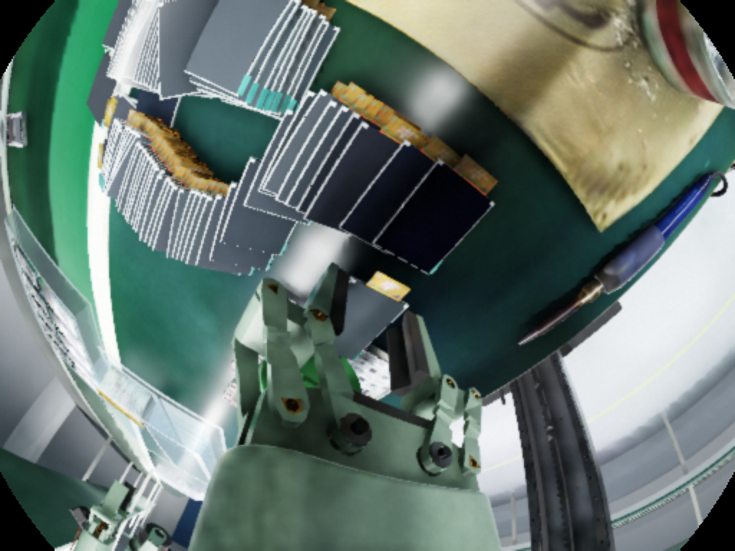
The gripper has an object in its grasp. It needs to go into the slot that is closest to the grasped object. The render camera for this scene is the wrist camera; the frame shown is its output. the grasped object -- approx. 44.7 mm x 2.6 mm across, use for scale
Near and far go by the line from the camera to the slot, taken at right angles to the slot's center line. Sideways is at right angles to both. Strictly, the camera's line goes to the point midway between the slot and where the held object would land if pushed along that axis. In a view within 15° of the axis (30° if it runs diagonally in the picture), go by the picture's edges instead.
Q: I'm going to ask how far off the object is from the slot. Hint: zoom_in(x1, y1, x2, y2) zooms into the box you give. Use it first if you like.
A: zoom_in(220, 260, 430, 470)
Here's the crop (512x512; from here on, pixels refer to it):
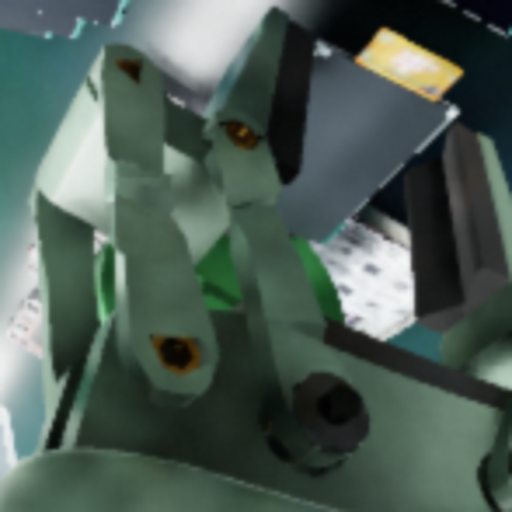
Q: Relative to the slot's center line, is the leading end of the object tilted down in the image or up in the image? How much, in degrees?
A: down, 2.5 deg
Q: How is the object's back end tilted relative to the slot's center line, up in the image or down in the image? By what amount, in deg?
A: up, 2.5 deg
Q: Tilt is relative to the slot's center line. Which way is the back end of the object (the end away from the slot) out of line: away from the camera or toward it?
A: Away from the camera
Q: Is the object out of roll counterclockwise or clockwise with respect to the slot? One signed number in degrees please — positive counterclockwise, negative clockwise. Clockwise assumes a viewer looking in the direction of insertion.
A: +18.6
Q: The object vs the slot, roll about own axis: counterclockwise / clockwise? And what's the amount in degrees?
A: counterclockwise, 18.6 deg
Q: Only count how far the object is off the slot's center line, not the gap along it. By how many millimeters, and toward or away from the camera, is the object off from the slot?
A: 21.2 mm away from the camera.
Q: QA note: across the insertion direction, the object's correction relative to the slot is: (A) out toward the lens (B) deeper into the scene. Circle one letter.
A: A
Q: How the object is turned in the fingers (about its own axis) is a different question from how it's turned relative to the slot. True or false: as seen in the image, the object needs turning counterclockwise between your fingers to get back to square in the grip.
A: False
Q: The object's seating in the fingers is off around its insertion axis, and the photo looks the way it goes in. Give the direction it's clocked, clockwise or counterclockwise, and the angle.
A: counterclockwise, 12.9°
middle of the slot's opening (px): (233, 302)
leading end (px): (261, 224)
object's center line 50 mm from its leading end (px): (368, 109)
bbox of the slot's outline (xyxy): [160, 258, 305, 340]
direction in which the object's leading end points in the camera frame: [-0.59, 0.70, 0.40]
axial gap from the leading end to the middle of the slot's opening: 6.3 mm
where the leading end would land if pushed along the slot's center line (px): (251, 235)
